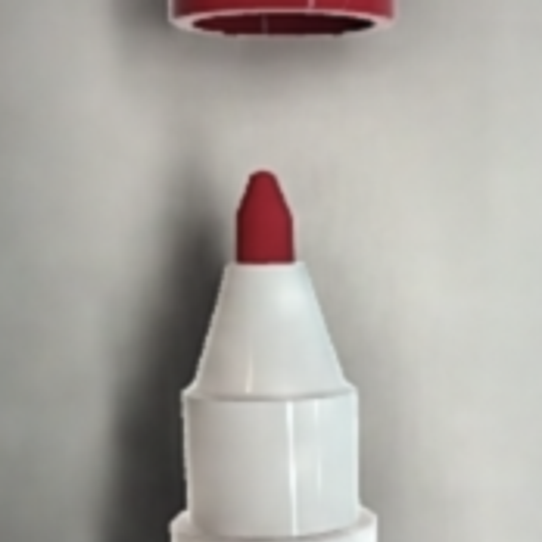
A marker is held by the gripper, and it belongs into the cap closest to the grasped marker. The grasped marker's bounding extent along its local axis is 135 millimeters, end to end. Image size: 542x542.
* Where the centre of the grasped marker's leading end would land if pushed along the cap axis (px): (257, 17)
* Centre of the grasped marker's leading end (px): (262, 169)
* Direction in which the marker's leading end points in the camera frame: [-0.01, -0.96, -0.27]
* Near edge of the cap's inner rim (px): (284, 12)
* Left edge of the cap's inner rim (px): (190, 24)
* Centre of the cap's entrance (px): (284, 24)
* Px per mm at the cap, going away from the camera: 1.9
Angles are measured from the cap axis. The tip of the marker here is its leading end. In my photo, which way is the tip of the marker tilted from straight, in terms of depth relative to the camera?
Away from the camera
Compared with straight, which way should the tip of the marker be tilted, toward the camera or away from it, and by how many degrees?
Toward the camera, 3°
